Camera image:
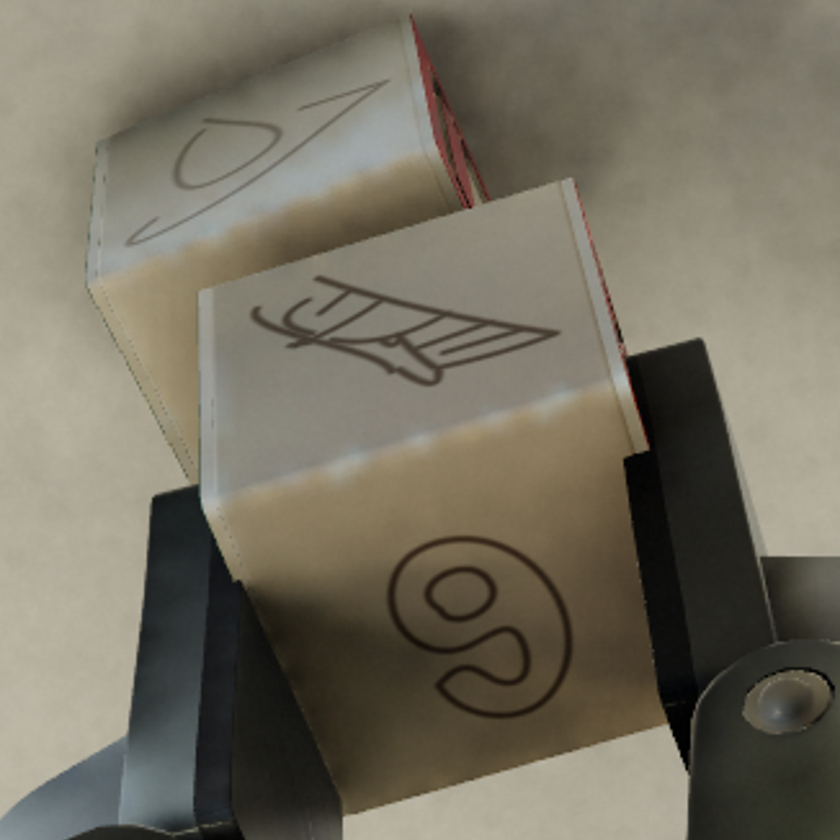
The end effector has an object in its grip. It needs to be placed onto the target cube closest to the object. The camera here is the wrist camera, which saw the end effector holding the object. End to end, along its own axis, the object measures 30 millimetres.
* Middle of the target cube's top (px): (333, 368)
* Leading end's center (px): (440, 389)
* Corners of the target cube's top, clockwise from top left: (82, 282), (437, 140), (571, 450), (238, 578)
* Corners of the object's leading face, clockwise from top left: (197, 287), (572, 173), (667, 484), (319, 586)
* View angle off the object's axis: 32 deg
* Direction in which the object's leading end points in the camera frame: [-0.10, -0.54, 0.83]
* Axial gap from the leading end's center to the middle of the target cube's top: 5.6 mm
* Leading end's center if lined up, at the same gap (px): (336, 401)
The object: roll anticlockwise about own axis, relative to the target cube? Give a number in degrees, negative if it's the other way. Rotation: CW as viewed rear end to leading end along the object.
-5
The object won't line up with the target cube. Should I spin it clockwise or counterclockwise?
Spin it 5° counterclockwise.
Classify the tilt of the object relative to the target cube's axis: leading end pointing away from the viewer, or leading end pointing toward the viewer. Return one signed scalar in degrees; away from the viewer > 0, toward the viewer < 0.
-4
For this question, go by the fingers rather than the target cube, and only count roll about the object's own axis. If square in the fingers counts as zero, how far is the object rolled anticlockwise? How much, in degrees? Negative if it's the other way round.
-1
